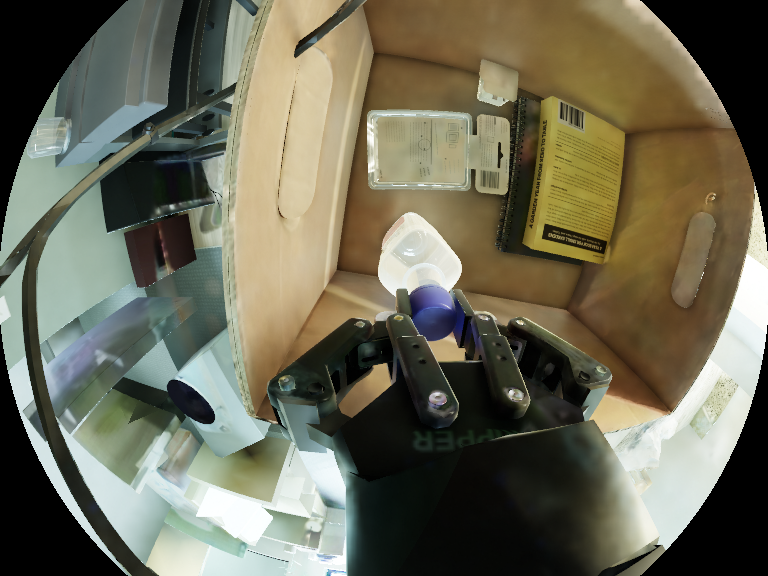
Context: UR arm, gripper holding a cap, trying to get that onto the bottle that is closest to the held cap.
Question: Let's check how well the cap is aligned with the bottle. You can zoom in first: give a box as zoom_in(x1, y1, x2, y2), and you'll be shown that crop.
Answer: zoom_in(380, 260, 480, 360)
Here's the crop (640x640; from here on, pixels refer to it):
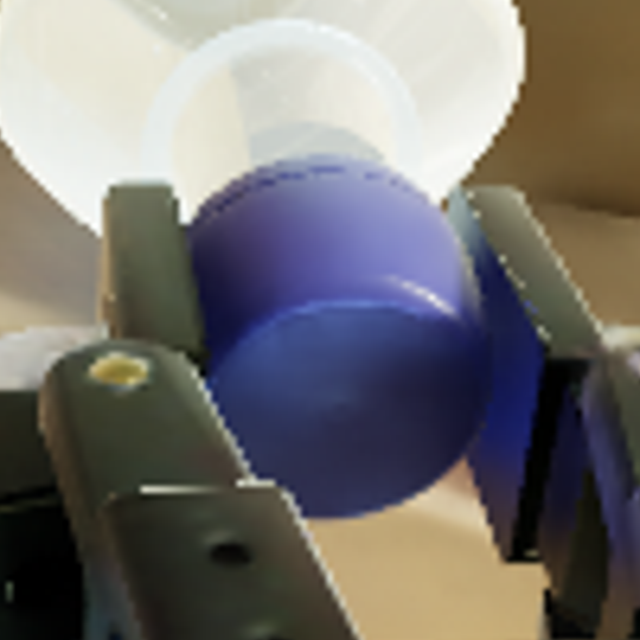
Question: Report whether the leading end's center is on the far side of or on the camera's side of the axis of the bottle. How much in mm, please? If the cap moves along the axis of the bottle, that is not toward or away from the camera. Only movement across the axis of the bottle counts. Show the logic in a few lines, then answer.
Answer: Leading end at (311, 274), bottle at (300, 222)
Gap along the axis ≈ 13.9 mm
Pushed straight on, it lands at (296, 217)
Its miss has a component of 6.1 px towards the camera
Scale that way ≈ 8.48 px/mm
Offset = 6.1 / 8.48 = 0.7 mm
Answer: 0.7 mm to the camera's side
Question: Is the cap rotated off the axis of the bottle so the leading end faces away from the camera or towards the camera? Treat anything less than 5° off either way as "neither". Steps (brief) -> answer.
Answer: Leading end at (311, 274)
20 mm back along its center line: (338, 401)
If it were straight, that would be at (337, 373)
The difference has a component of 27.8 px away from the camera
At about 9.58 px/mm, that's 27.8 / 9.58 = 2.9 mm
Its back end leans asin(2.9 / 20) = 8° that way, so its leading end points towards the camera
Answer: towards
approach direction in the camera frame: [0.04, -0.39, 0.92]
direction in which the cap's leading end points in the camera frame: [0.02, -0.52, 0.85]
